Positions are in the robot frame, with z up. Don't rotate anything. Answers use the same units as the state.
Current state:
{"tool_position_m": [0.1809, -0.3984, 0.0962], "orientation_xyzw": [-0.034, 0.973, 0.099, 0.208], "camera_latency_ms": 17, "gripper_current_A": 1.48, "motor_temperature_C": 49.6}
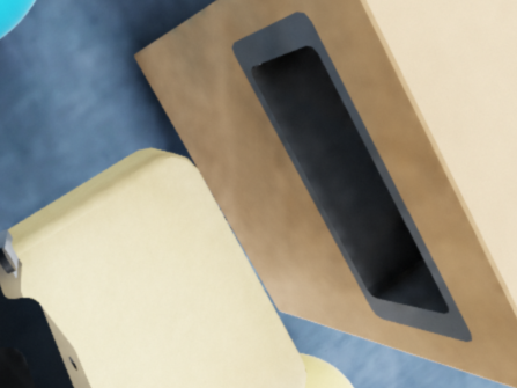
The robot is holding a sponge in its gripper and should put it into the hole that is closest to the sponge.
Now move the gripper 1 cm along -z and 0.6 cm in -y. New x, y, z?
[0.1809, -0.4044, 0.0862]
